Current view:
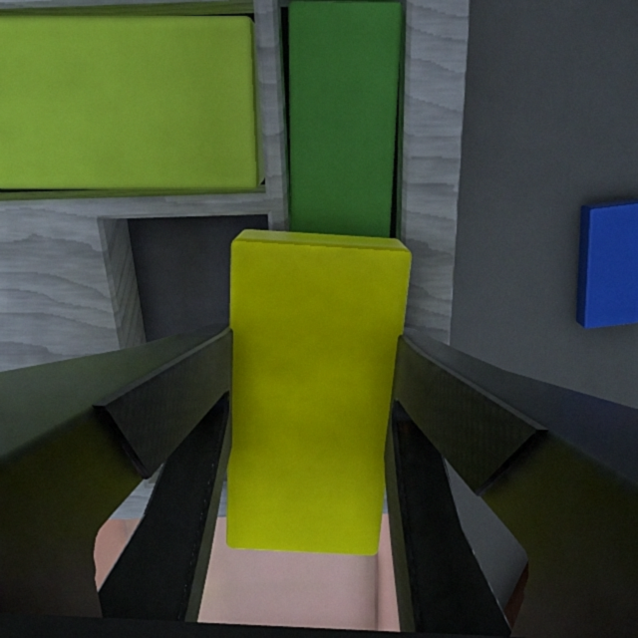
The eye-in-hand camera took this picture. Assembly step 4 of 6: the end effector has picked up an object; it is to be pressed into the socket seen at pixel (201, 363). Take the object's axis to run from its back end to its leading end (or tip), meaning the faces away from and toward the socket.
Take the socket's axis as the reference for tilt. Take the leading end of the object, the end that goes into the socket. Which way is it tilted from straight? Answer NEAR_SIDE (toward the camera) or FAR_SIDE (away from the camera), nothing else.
FAR_SIDE
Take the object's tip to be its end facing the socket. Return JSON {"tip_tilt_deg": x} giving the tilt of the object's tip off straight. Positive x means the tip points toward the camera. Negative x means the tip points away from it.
{"tip_tilt_deg": -4}
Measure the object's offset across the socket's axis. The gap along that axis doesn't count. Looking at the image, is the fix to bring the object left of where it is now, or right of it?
The fix is to bring it left.
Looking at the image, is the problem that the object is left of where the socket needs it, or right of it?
It's right of it.
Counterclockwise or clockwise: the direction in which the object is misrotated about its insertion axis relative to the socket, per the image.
clockwise
